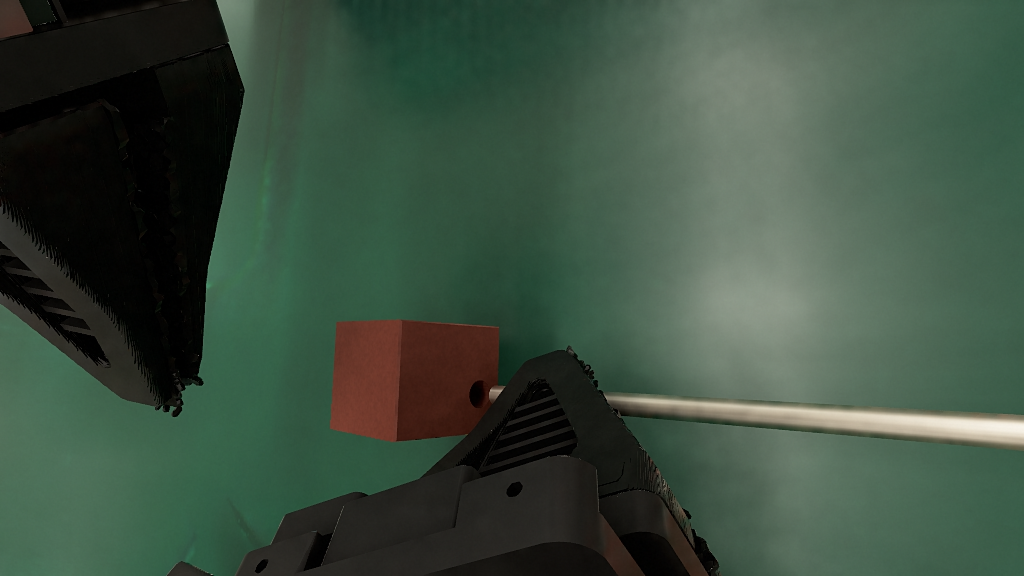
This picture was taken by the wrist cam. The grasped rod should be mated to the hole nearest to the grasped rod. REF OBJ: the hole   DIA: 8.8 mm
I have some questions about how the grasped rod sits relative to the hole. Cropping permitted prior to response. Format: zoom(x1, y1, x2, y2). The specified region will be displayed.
zoom(410, 340, 510, 440)
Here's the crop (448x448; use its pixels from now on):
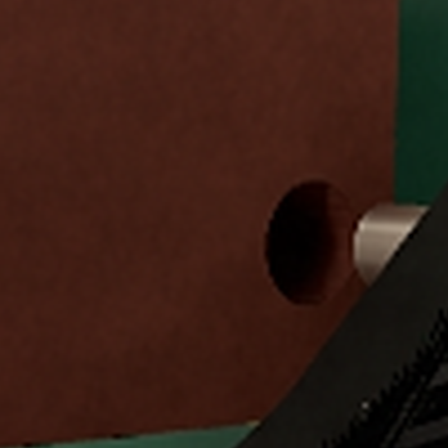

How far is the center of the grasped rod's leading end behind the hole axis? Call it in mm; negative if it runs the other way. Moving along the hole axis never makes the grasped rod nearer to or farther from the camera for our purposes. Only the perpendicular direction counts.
1.7

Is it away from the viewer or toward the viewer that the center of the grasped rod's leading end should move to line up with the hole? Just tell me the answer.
Toward

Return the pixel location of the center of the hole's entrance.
[312, 242]

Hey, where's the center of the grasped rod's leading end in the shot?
[377, 246]

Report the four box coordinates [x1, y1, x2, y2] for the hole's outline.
[265, 180, 357, 306]

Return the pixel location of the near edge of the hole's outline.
[266, 238]

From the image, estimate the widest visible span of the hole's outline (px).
128

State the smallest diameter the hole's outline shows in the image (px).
91

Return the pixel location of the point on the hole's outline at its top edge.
[319, 179]

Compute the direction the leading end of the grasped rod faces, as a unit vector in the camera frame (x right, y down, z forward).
[-0.73, 0.07, 0.68]

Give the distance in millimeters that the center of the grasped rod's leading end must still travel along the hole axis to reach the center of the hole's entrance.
4.8 mm

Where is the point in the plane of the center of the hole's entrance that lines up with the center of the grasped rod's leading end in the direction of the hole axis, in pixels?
[330, 242]
